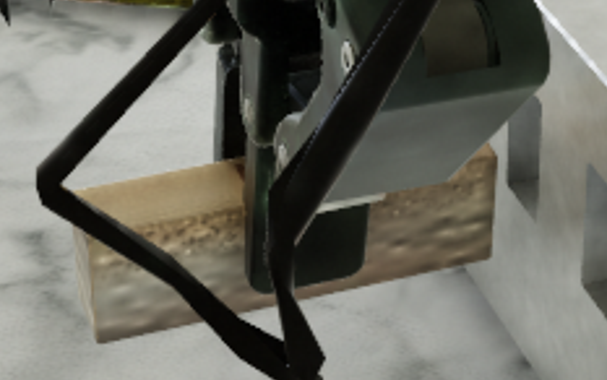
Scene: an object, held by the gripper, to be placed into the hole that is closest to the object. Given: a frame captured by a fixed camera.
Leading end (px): (482, 185)
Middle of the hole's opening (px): (523, 144)
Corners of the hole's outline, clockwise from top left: (510, 64), (542, 103), (537, 225), (506, 183)
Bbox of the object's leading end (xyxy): [465, 109, 499, 260]
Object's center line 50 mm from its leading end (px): (220, 240)
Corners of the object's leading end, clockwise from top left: (470, 109), (499, 156), (492, 260), (465, 212)
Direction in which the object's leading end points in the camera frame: [0.93, -0.19, 0.32]
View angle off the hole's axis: 70°
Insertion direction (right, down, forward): [0.93, -0.17, 0.33]
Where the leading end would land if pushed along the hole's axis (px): (519, 178)
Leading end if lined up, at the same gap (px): (485, 151)
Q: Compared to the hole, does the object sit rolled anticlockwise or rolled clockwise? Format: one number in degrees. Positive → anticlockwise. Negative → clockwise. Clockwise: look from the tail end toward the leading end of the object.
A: -8
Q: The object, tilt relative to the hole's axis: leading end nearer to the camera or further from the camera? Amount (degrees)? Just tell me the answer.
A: Nearer, 1°
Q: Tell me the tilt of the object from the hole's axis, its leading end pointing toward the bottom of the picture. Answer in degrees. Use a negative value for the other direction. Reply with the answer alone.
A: -1
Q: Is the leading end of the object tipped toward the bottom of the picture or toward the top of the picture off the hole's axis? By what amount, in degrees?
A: Up, 1°
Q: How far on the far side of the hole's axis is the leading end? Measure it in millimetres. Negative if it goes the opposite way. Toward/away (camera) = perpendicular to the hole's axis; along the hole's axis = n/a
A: +5.5
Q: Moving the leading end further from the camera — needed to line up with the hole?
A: No
